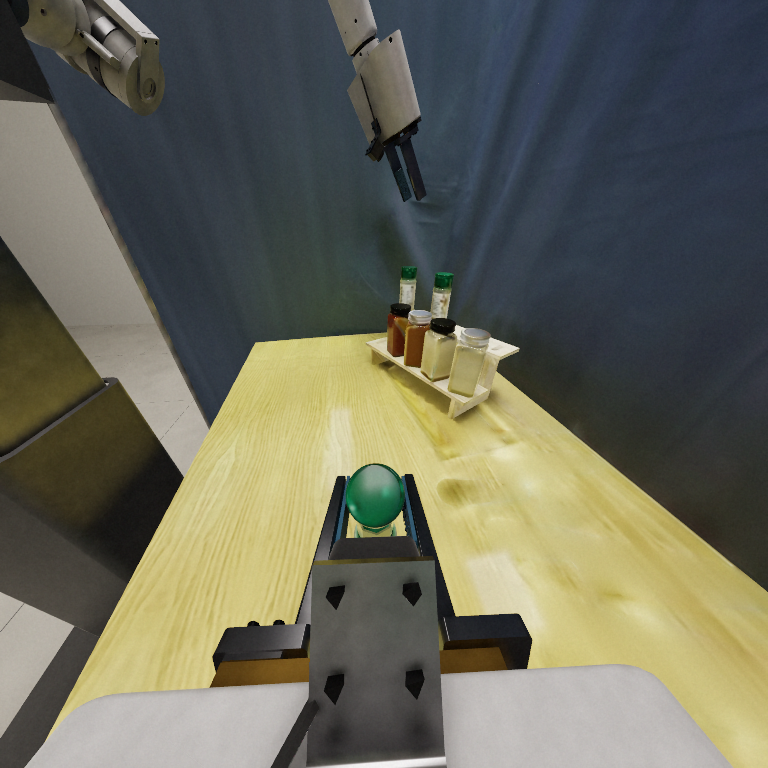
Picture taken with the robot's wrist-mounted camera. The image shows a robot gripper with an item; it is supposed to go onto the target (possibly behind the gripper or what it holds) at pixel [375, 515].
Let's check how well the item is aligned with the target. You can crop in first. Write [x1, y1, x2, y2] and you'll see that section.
[290, 400, 450, 560]
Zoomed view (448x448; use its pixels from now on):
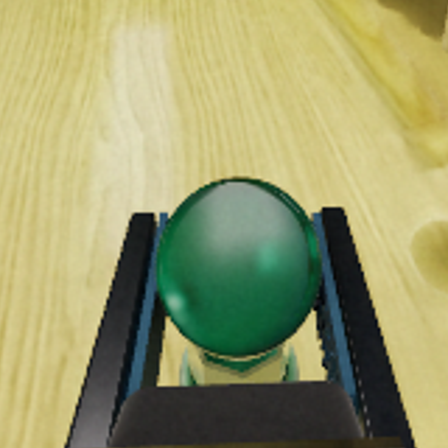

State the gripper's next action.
Swing the item's rear end 25° away from the viewer, pivoting on its leading end. Shift the item 8 mm away from the viewer. Then guide it straight on.

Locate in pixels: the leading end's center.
(239, 276)

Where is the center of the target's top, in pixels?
(239, 322)

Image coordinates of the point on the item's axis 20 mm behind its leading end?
(239, 262)

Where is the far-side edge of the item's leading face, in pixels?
(239, 201)

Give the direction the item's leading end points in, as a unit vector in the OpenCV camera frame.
[-0.03, 0.54, 0.84]

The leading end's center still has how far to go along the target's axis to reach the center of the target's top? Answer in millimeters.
35 mm

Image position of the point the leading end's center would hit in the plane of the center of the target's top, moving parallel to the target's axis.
(239, 353)

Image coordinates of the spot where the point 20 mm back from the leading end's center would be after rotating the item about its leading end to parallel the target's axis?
(238, 222)
